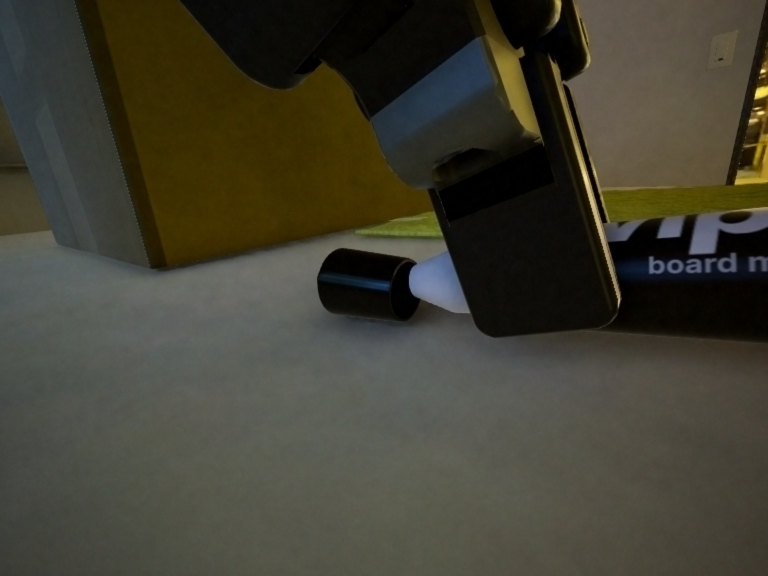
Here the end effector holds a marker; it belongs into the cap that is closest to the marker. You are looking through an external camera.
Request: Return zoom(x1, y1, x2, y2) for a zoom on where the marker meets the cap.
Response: zoom(340, 200, 480, 340)
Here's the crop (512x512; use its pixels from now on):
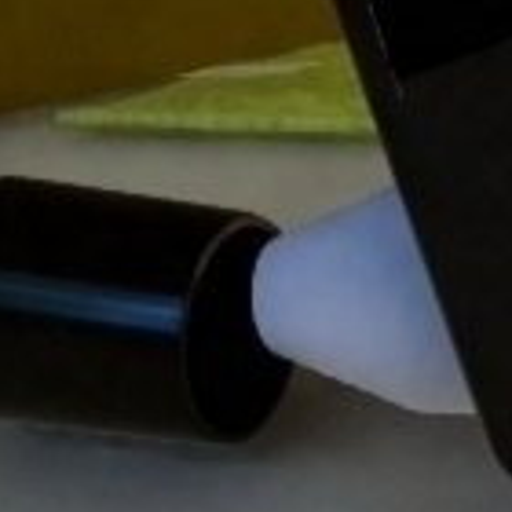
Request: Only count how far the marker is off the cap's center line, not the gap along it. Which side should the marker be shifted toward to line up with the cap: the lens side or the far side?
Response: the far side
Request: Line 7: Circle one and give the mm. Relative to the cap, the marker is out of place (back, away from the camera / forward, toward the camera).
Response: Forward, toward the camera, 1.7 mm
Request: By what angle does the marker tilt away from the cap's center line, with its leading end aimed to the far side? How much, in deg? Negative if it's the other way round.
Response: 3
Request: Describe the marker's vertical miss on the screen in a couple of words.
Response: Too far up
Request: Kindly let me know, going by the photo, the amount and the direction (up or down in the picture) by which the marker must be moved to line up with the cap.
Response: Down, 2.7 mm
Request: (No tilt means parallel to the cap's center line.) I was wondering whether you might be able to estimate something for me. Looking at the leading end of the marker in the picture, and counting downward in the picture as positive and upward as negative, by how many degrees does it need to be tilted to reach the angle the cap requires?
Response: -6°
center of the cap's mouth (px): [245, 330]
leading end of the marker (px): [285, 295]
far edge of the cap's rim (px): [295, 335]
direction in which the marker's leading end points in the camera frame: [-0.79, 0.00, 0.62]
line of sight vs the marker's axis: 58 degrees
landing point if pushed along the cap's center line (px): [237, 290]
